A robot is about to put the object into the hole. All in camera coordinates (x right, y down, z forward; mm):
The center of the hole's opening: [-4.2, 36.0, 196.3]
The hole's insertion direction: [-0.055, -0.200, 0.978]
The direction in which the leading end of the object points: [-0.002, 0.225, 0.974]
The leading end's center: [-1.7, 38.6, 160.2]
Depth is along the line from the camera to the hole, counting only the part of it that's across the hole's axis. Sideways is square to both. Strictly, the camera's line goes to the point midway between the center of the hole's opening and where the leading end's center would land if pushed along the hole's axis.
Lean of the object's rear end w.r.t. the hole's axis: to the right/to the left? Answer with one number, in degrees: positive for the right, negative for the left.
-1
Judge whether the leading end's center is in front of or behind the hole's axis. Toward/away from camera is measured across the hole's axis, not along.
in front
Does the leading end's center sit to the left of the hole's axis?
no
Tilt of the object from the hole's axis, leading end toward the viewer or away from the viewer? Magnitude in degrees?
away, 25°
